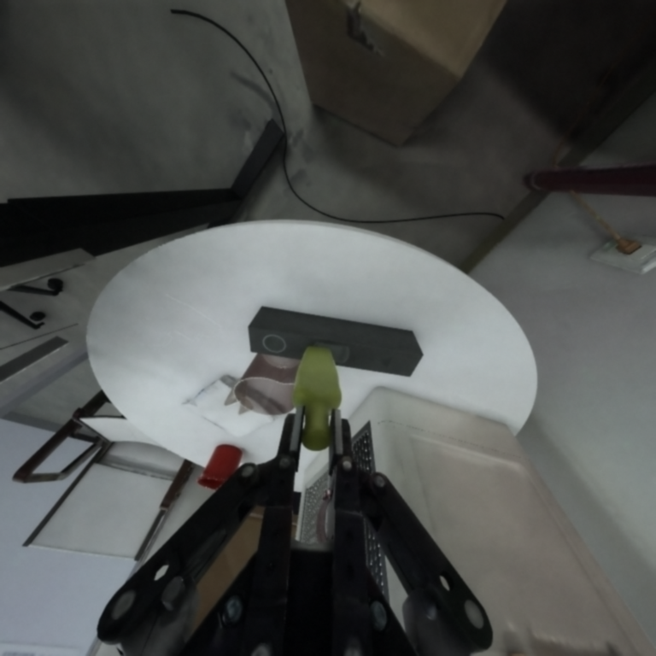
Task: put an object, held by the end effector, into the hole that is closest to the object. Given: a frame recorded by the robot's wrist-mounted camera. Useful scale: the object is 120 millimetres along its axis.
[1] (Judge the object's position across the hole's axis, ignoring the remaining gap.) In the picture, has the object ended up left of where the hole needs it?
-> Yes
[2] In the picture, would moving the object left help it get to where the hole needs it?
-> No
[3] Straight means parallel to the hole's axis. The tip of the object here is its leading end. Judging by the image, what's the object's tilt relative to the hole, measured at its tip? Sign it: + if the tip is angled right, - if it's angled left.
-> -5°
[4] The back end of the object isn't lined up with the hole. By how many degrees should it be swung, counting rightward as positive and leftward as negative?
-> -5°
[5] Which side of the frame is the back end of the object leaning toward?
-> Right
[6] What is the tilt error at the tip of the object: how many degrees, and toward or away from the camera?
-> 16° away from the camera
